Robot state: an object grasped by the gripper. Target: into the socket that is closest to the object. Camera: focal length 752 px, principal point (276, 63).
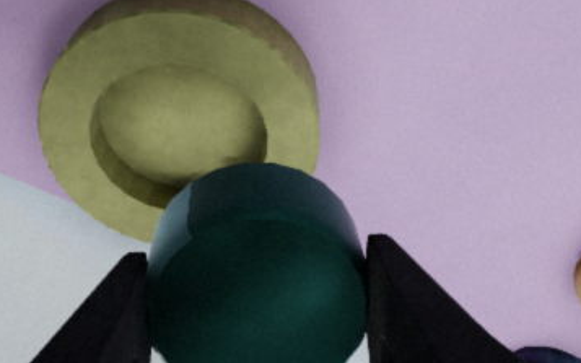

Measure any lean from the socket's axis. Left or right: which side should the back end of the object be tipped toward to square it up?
Left

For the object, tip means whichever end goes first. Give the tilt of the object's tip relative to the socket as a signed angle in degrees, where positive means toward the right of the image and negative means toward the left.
-3.3°

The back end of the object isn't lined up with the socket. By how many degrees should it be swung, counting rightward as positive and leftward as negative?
-3.3°

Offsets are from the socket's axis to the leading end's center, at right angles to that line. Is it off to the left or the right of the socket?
right

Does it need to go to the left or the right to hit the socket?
left

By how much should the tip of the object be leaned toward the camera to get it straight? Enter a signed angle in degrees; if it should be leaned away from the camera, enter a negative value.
10.0°

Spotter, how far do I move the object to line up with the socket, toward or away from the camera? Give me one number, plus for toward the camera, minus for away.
-6.0 mm

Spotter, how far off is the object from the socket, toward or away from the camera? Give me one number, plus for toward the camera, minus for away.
+6.0 mm
